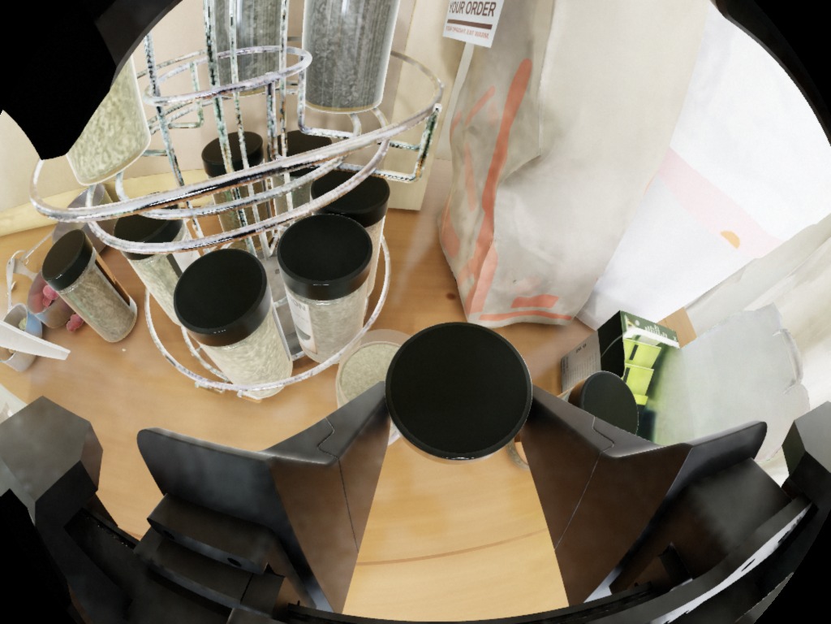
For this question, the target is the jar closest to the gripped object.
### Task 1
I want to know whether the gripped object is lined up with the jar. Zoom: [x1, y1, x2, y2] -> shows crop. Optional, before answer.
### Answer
[260, 290, 580, 610]
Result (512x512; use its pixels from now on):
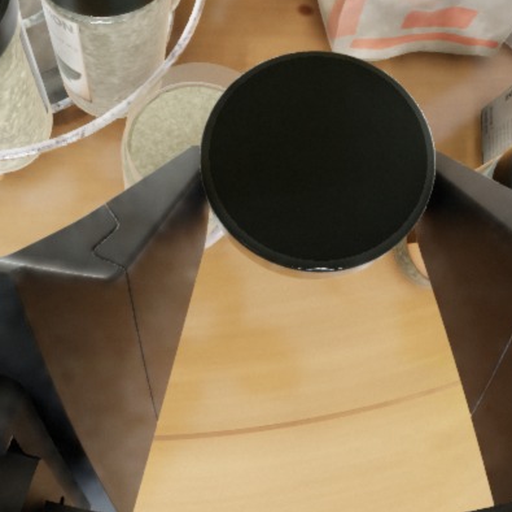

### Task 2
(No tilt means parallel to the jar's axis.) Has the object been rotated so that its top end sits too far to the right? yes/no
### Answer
no

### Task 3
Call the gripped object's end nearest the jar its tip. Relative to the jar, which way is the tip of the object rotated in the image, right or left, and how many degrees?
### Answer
Right, 13 degrees

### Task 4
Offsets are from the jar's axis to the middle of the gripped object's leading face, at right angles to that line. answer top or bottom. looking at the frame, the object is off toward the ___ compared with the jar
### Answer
bottom
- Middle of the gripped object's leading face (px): [314, 172]
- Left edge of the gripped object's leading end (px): [205, 174]
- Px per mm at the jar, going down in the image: 3.4
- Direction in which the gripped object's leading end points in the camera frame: [0.02, 0.56, 0.83]
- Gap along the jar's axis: 38.4 mm
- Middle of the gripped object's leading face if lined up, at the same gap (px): [219, 89]
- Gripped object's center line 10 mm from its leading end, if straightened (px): [331, 157]
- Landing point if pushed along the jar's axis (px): [269, 210]
